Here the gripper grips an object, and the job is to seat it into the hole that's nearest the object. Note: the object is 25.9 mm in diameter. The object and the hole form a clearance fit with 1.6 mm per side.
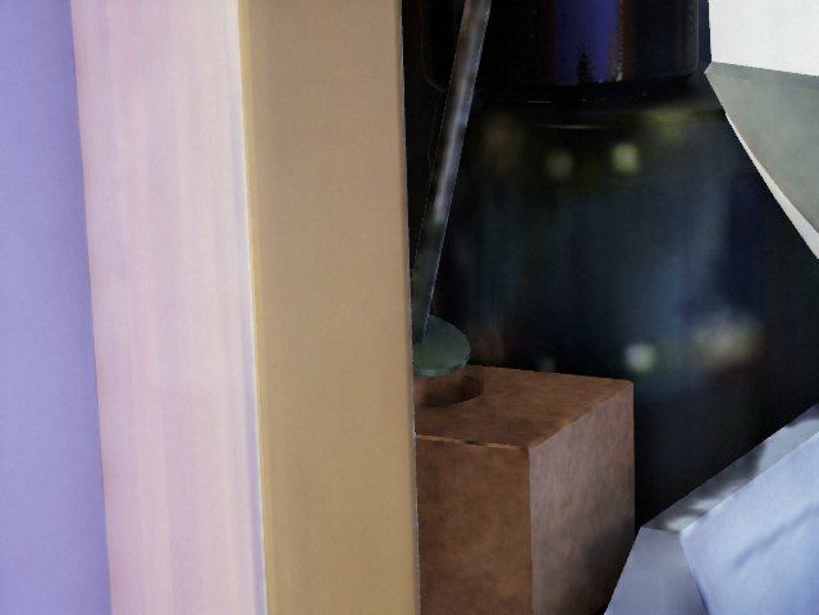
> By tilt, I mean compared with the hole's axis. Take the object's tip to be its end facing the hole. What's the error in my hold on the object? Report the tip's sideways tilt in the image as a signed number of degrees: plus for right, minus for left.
-12°
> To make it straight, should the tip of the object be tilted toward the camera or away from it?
The tip should be tilted 15° toward the camera.
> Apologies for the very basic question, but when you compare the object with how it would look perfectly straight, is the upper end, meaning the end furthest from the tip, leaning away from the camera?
No
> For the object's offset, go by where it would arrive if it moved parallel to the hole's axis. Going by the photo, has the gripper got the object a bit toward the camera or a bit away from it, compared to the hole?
A bit toward the camera, 1.5 mm.
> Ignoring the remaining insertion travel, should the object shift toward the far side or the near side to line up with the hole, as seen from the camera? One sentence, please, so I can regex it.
It should shift toward the far side.
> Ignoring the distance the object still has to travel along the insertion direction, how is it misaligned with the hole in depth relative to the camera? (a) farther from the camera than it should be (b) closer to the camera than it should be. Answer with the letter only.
b
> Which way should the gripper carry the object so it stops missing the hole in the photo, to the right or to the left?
It should carry it to the right.
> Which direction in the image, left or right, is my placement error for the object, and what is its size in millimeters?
Left, 1.5 mm
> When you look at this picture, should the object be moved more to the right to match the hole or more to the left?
right
